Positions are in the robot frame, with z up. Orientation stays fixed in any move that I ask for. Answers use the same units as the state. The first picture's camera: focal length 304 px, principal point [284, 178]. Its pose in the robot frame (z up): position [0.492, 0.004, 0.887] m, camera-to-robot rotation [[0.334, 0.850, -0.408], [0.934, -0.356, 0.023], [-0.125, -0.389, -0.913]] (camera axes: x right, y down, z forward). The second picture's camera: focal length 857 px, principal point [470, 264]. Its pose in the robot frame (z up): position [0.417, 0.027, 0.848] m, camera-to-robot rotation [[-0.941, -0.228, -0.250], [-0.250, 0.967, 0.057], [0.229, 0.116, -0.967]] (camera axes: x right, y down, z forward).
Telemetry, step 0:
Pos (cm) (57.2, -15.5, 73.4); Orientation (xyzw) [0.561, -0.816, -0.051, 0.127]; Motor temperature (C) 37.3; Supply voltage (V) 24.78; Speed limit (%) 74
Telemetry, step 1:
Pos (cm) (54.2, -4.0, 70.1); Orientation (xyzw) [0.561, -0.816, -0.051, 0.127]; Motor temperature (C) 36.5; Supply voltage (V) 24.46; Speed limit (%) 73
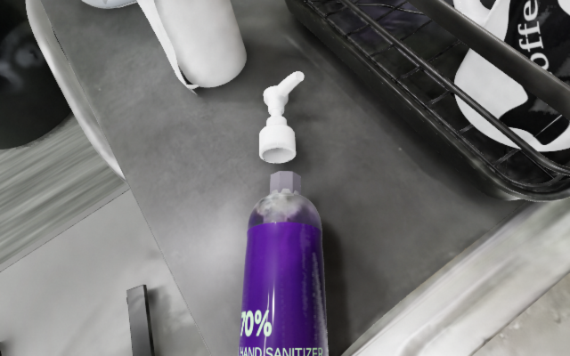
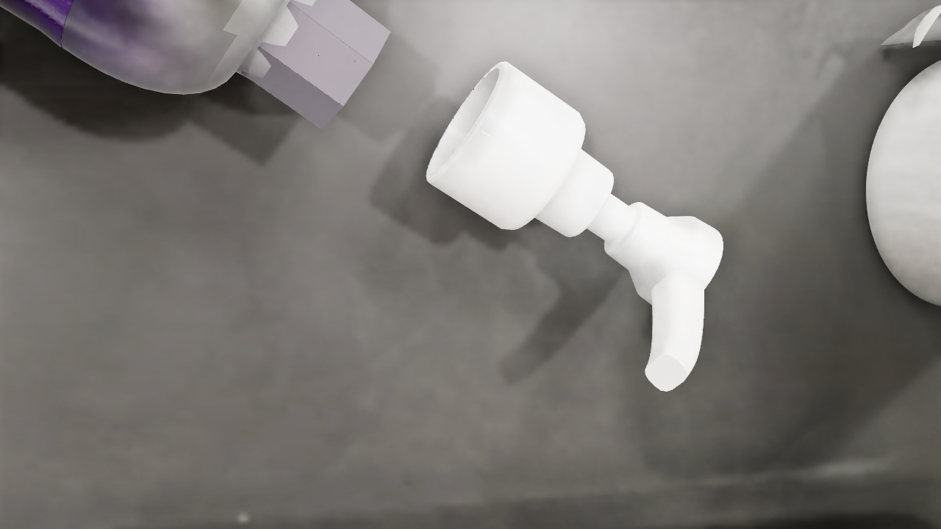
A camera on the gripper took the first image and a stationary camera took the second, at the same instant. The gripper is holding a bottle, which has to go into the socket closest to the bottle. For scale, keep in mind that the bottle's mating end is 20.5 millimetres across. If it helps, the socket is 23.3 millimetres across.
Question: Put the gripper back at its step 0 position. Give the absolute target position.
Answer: (57.2, -15.5, 73.4)
